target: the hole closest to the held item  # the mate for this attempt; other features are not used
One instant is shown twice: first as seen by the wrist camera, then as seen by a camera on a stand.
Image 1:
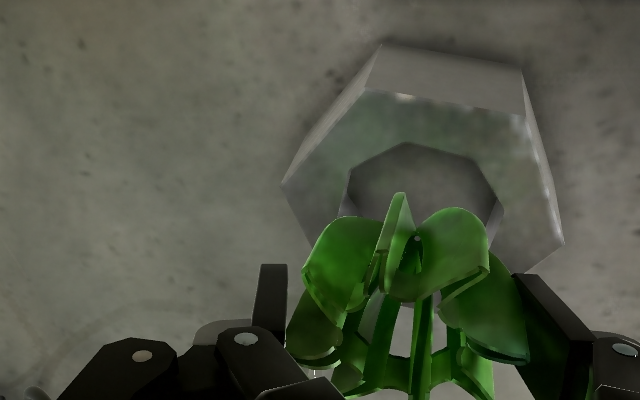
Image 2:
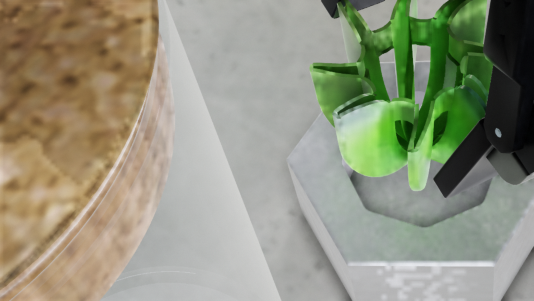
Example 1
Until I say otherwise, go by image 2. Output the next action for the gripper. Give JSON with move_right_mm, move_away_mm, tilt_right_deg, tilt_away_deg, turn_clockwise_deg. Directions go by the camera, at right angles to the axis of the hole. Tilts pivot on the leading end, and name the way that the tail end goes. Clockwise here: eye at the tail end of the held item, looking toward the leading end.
{"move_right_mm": 1.7, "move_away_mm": 2.0, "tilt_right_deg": -2, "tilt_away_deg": -2, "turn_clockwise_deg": 0}
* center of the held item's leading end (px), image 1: (417, 238)
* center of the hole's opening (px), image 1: (417, 215)
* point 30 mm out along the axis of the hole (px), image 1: (407, 276)
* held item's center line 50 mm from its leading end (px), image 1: (397, 354)
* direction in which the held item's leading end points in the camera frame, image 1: [0.23, -0.50, 0.84]
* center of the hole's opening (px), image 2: (420, 156)
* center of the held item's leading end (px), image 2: (414, 148)
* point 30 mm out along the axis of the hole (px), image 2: (416, 106)
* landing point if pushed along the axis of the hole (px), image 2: (416, 162)
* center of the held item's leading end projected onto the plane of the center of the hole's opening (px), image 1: (419, 222)
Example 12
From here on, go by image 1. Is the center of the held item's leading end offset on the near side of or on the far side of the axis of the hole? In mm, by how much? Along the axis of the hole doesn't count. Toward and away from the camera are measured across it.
far side, 2.5 mm
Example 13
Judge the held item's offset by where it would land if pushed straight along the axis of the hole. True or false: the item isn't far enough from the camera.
False
